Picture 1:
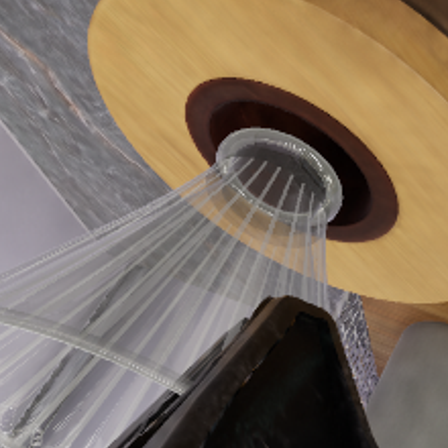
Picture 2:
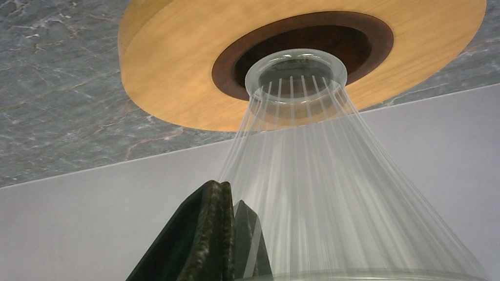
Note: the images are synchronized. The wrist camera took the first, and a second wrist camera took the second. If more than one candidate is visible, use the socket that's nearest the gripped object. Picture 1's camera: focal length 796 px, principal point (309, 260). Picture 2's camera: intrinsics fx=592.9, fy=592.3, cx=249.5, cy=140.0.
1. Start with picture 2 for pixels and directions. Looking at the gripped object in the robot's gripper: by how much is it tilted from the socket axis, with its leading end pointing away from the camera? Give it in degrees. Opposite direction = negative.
8

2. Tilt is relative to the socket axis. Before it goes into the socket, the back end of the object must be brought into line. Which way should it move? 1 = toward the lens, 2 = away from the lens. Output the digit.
2

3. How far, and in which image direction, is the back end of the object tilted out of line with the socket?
6° to the left

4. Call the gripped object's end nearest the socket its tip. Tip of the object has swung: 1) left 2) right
2

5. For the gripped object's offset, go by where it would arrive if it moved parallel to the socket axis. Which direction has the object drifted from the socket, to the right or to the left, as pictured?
It has drifted to the left.

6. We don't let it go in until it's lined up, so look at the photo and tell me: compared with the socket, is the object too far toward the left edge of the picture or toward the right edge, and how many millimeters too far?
Toward the left edge, 3.2 mm

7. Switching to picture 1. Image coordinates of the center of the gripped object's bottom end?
(280, 176)

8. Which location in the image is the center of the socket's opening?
(288, 168)

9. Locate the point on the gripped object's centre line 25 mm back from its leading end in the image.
(240, 251)

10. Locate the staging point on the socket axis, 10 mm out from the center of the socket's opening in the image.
(269, 197)

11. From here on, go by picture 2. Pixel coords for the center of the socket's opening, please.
(302, 63)

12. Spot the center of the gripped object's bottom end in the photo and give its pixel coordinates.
(295, 77)

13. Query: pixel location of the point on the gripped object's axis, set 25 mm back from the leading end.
(301, 144)

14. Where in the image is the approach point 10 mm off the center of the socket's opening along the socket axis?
(308, 90)

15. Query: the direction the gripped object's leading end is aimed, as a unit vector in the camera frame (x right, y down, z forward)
[-0.04, -0.89, 0.46]

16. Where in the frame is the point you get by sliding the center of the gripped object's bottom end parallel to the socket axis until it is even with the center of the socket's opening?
(292, 63)

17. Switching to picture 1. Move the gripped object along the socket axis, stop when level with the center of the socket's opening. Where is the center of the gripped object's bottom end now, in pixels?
(290, 161)

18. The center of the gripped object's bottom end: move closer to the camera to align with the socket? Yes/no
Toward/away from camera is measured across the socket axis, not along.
No
